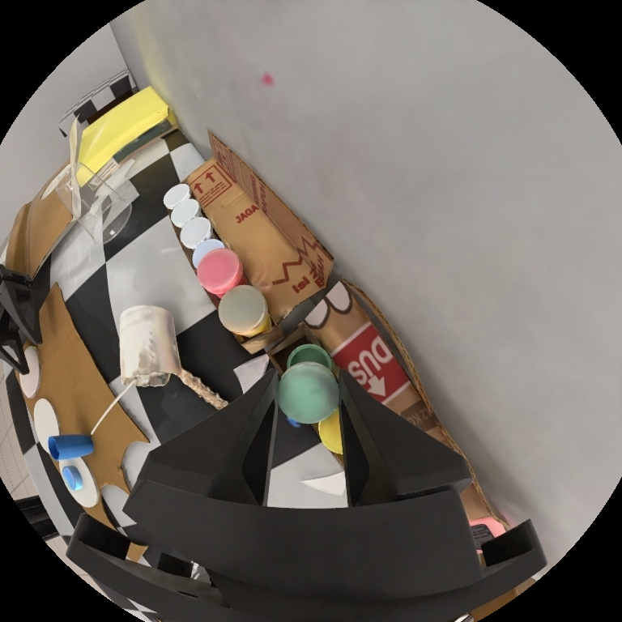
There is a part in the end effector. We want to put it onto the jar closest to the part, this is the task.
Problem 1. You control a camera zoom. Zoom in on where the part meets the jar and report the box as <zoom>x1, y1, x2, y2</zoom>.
<zoom>260, 320, 400, 460</zoom>
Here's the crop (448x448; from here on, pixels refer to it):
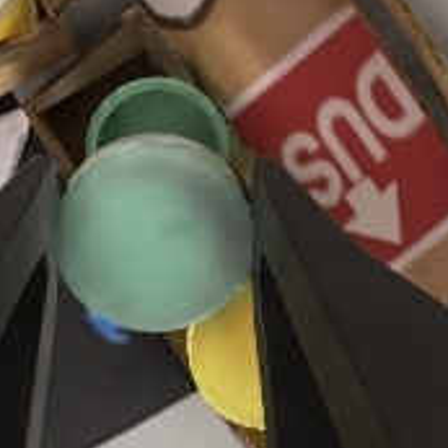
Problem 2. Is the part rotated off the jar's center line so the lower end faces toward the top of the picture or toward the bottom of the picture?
up
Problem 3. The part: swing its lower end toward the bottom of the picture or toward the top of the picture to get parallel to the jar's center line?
down
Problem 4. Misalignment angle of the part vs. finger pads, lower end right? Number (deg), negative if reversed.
-0.5
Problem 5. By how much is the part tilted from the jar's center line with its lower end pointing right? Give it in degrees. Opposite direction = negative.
-0.1
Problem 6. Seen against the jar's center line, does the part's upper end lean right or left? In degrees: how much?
right, 0.1°
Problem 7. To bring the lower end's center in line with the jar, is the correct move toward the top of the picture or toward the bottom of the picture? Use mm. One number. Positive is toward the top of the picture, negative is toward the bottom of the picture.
13.5
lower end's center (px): (154, 225)
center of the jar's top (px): (157, 147)
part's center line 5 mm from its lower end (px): (154, 234)
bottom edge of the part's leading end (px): (154, 312)
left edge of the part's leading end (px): (59, 224)
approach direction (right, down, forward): [0.00, 0.29, 0.96]
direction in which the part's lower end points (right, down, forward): [0.00, 0.04, 1.00]
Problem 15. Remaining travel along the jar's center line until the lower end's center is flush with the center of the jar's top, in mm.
Hard to tell from nearly end-on: roughly 6 to 21 mm. A side view would help.
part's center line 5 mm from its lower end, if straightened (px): (154, 226)
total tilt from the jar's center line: 14.4°
